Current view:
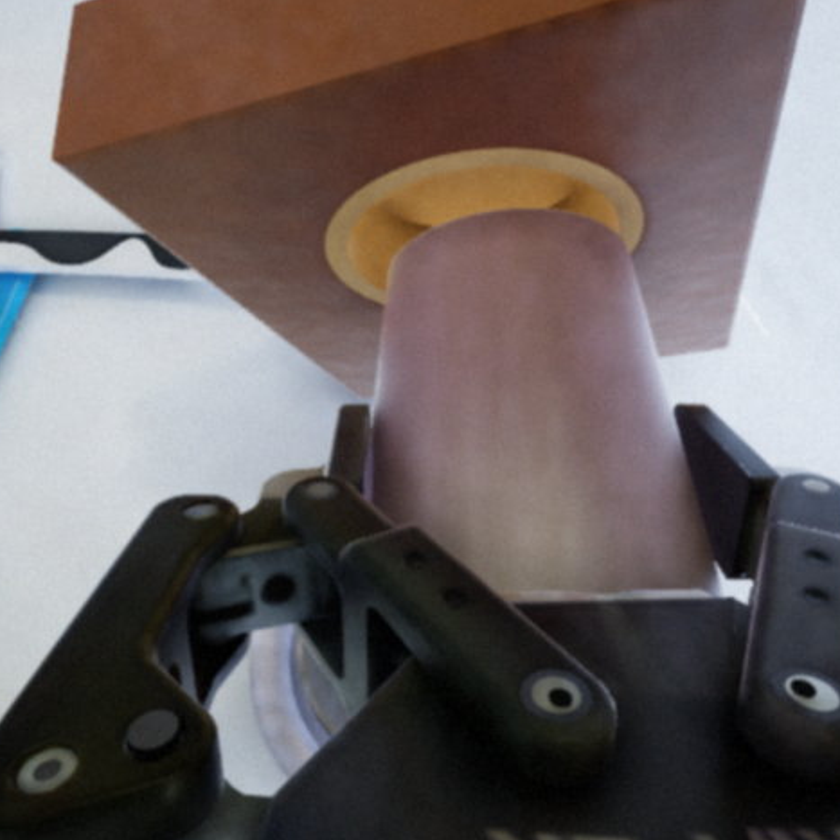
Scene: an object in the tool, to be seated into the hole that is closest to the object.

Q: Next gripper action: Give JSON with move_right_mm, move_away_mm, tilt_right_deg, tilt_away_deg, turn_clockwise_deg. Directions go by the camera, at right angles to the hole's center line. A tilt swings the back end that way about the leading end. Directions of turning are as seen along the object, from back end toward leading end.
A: {"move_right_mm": -5.4, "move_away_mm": -4.0, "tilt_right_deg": 1, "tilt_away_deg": -3, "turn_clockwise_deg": 0}
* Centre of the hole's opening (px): (481, 249)
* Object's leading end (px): (505, 265)
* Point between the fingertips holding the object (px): (515, 431)
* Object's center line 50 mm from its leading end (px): (520, 470)
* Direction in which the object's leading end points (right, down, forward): [-0.03, -0.96, 0.27]
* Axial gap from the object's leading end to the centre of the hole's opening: 2.8 mm
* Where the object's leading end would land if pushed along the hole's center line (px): (504, 255)
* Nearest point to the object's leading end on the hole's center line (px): (482, 259)
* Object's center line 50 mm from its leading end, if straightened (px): (522, 468)
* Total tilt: 3 degrees
